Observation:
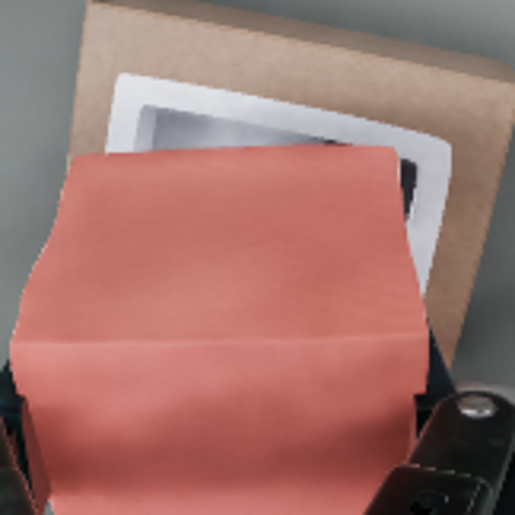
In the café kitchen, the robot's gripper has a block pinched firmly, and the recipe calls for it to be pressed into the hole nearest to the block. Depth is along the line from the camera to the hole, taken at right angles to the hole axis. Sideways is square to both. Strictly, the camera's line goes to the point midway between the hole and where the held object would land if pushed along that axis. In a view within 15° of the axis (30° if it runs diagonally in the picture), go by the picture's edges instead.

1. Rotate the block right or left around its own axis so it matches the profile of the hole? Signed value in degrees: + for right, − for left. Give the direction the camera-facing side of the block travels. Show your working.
Across its leading end, its midline runs from [88, 277] to [398, 269]
Matched to the hole, that would run from [87, 255] to [394, 291]
So it's rolled about 10° left
Answer: 10

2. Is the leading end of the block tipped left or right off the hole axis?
left

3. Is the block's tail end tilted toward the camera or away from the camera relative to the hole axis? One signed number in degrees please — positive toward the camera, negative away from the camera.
-7

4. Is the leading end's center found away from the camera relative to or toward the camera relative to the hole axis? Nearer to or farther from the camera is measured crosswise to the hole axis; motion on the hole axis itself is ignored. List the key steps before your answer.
Leading end at [242, 275], hole at [257, 256]
Gap along the axis ≈ 20.5 mm
Pushed straight in, it lands at [260, 242]
Its miss has a component of 14.2 px toward the camera
Scale that way ≈ 3.97 px/mm
Offset = 14.2 / 3.97 = 3.6 mm
Answer: toward

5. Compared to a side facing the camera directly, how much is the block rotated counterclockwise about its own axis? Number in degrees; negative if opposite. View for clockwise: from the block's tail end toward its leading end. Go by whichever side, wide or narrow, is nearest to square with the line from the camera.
4

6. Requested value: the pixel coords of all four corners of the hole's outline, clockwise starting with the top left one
[138, 99], [426, 159], [368, 400], [109, 338]

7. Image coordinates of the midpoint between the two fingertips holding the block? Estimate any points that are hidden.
[235, 355]

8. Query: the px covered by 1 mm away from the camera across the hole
3.9

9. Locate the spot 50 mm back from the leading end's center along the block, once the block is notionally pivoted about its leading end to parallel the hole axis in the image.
[177, 390]
